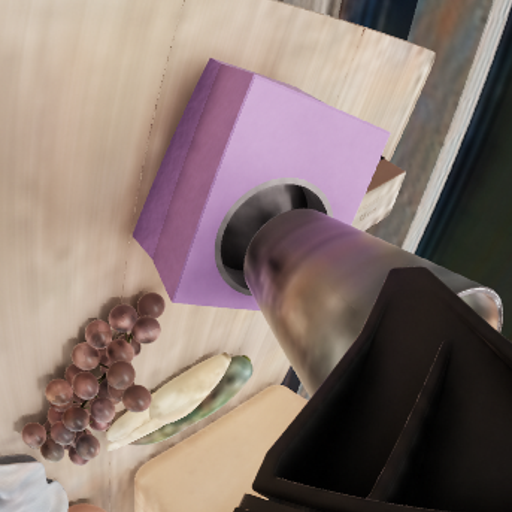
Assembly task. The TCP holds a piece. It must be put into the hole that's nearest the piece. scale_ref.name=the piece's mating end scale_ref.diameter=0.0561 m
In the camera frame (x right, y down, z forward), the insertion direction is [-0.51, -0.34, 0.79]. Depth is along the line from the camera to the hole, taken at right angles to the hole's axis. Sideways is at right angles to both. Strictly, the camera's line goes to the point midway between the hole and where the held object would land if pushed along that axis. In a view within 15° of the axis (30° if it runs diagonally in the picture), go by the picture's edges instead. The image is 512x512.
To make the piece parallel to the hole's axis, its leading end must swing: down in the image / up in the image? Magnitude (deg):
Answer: Up, 1 degree
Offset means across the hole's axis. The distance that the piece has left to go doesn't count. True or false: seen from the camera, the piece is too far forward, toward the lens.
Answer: False
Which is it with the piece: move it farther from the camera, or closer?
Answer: Move it closer to the camera, 9 mm.
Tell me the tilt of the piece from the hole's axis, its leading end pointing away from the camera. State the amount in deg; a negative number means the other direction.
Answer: -1
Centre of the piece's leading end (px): (289, 255)
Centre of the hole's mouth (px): (277, 240)
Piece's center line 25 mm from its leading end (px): (317, 280)
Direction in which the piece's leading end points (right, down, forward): [-0.53, -0.34, 0.78]
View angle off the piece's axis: 42 degrees
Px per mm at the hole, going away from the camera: 1.6
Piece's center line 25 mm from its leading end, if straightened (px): (316, 281)
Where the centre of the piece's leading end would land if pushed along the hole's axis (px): (286, 252)
